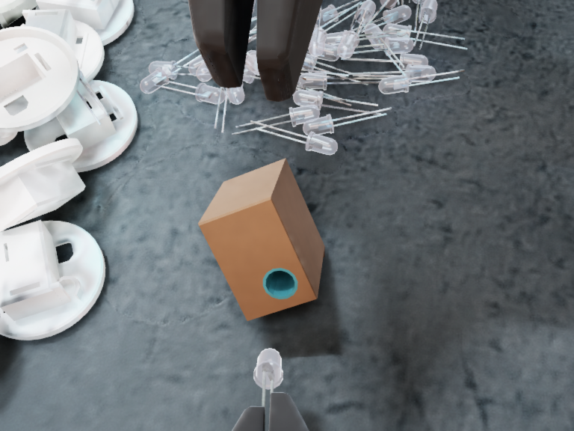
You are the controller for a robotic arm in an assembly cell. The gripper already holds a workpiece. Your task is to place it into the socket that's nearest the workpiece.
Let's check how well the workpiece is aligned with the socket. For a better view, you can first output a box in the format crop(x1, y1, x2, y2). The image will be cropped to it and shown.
crop(140, 201, 370, 431)
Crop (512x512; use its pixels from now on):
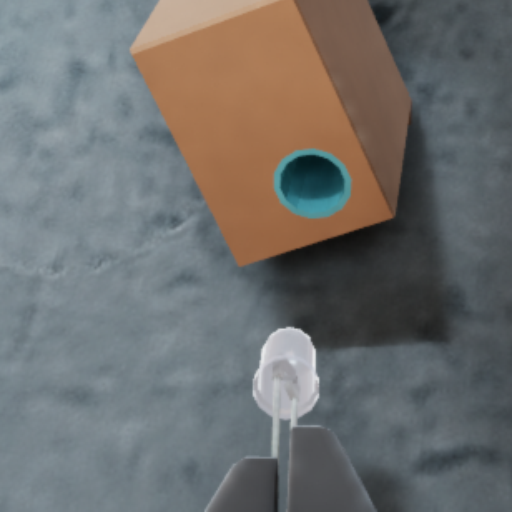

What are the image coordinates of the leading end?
(289, 343)

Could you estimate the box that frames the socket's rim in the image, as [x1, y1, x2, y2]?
[280, 155, 344, 212]

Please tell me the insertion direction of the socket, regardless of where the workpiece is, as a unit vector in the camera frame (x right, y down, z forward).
[0.11, -0.38, 0.92]

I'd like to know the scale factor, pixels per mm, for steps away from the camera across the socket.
9.1

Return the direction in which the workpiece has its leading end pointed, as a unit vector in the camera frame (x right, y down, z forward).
[0.01, -0.25, 0.97]

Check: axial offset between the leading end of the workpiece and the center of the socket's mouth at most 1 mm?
no

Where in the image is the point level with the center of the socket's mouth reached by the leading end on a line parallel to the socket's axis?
(307, 270)

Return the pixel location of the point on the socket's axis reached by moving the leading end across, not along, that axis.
(295, 251)

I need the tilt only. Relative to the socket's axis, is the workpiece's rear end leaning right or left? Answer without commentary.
right

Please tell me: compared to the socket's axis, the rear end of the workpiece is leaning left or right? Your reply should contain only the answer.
right

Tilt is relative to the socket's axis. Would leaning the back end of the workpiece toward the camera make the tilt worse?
Yes

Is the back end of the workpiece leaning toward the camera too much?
Yes

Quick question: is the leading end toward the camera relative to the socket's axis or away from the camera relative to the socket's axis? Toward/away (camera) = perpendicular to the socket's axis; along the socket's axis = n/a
away
